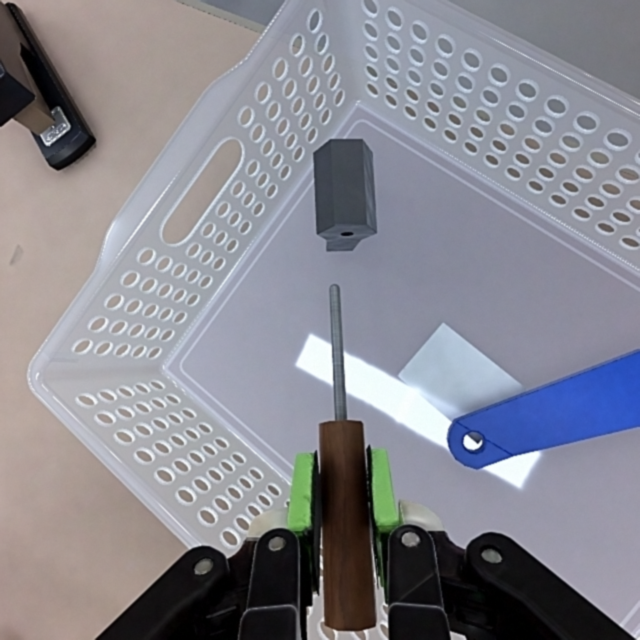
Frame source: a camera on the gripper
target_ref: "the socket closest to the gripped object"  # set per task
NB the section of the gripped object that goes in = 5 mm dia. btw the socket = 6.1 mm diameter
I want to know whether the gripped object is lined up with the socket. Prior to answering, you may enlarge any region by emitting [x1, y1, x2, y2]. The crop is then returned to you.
[240, 170, 420, 350]
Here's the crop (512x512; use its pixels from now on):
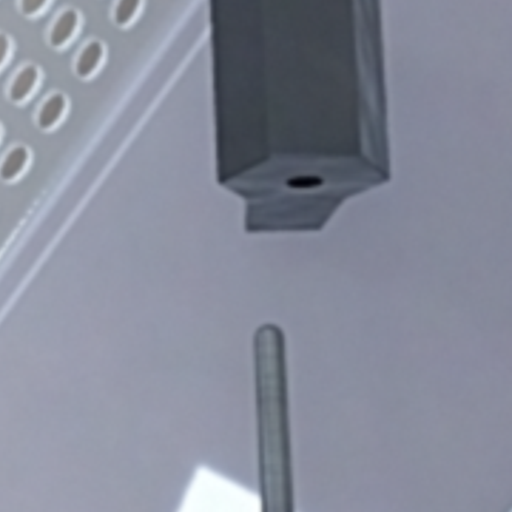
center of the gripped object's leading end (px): (268, 325)
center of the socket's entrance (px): (304, 182)
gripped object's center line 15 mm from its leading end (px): (272, 411)
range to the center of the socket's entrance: 19.5 cm
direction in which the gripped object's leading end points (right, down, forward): [-0.03, -0.92, 0.38]
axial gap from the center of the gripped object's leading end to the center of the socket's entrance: 23.7 mm
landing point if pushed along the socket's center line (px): (261, 181)
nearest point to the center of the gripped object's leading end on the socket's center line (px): (311, 325)

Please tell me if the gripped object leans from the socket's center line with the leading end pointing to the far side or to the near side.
far side

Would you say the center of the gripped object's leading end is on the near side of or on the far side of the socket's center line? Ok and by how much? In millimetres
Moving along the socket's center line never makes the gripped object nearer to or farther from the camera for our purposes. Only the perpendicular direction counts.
near side, 1.9 mm

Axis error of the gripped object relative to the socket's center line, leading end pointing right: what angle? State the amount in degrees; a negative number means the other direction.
-0.5
